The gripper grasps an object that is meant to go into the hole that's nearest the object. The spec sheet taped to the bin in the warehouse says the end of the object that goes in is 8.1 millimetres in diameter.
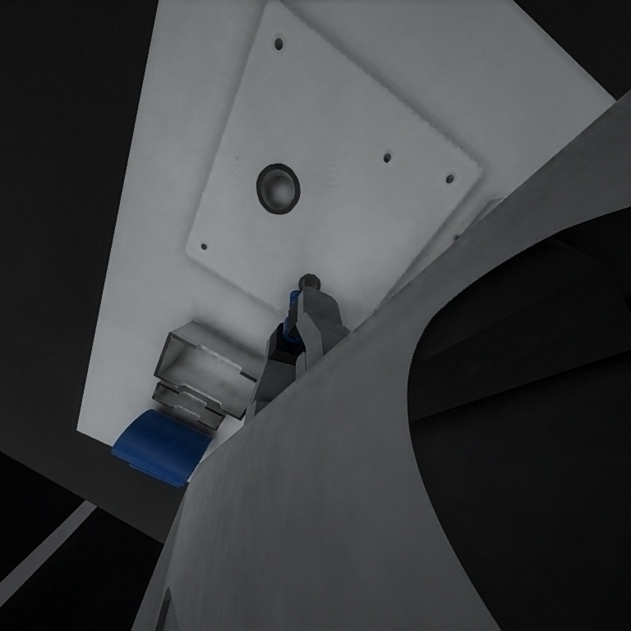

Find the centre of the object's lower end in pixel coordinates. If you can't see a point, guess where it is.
(297, 295)

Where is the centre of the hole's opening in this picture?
(309, 285)

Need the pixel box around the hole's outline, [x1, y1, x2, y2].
[301, 277, 317, 292]

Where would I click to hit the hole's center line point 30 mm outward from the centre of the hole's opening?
(301, 298)

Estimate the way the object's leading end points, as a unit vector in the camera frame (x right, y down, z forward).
[-0.06, -0.72, 0.69]

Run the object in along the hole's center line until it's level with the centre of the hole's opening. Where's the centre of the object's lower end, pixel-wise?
(298, 294)

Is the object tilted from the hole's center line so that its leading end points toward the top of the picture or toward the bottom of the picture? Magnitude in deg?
Unclear from this view: somewhere between 43° up and 34° down. A closer look or another angle would help.

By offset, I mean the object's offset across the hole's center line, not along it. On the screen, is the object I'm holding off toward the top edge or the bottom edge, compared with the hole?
bottom

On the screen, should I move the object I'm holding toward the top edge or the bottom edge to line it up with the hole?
top

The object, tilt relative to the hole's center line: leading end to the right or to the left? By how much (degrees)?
Unclear from this view: probably between 48° left and 29° right. A closer look or another angle would help.
